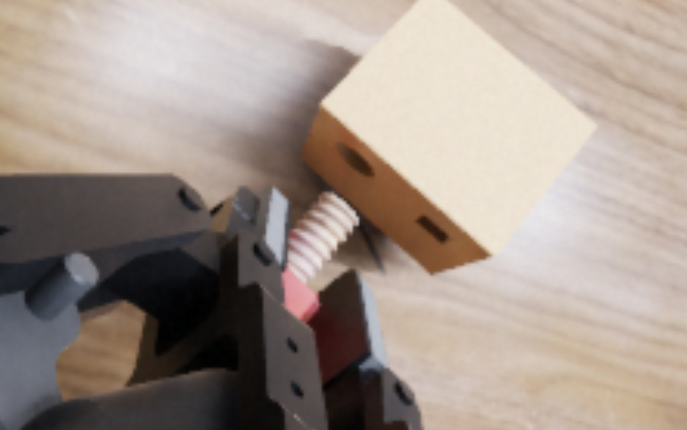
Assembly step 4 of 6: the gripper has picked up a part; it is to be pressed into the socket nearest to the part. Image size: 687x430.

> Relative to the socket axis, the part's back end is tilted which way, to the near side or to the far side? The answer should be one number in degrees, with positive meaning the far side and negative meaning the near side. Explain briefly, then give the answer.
If it were straight, the part would be seen about 77° from end-on
It's seen about 78° from end-on
Its back end leans 78 - 77 = 1° to the far side, so its leading end points to the near side
So: 1
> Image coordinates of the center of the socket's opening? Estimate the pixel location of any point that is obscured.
(354, 159)
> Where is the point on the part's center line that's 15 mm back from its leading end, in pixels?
(303, 251)
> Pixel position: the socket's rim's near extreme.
(359, 153)
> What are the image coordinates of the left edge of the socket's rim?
(335, 142)
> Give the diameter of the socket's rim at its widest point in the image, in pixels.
51 px
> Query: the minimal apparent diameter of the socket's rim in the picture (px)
15 px
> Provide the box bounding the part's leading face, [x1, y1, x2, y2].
[324, 190, 361, 223]
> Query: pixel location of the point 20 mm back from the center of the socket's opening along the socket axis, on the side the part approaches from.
(303, 216)
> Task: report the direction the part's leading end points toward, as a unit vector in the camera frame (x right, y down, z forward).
[0.66, -0.70, 0.27]
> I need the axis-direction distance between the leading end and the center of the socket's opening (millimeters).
11.4 mm
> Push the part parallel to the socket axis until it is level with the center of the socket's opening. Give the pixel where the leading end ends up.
(371, 174)
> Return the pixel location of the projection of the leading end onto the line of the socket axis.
(325, 191)
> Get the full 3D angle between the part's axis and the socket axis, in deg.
1°
